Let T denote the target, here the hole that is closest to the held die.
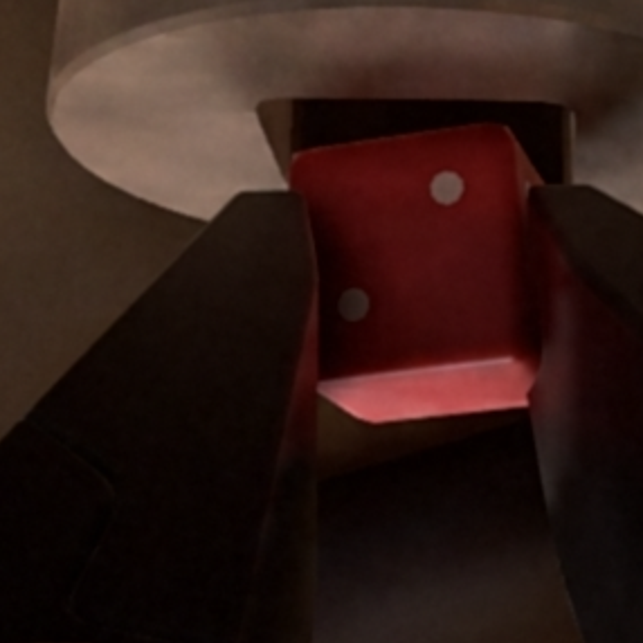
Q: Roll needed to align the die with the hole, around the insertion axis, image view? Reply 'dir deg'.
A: cw 10
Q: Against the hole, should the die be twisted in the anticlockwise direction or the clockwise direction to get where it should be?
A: clockwise
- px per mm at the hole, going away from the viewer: 5.1
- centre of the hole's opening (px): (420, 152)
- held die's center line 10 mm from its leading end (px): (434, 325)
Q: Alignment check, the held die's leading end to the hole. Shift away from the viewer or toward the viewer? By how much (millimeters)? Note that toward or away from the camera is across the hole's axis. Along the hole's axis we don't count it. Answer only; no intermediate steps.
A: 0 mm
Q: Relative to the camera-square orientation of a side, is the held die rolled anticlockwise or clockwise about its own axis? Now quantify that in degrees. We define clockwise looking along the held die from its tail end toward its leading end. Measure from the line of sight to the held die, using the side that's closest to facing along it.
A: anticlockwise, 13 deg
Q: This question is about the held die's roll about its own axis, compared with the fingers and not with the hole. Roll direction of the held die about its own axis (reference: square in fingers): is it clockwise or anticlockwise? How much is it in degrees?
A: anticlockwise, 20 deg
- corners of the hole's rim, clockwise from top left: (247, 97), (575, 100), (573, 200), (290, 194)
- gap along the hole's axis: 1 mm
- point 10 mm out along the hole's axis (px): (416, 312)
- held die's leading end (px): (420, 163)
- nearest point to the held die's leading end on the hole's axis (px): (420, 166)
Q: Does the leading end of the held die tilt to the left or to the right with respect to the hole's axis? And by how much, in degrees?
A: left, 6 deg
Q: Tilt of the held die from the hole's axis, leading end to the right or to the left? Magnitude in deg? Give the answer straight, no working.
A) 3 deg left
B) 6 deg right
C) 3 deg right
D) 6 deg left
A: D
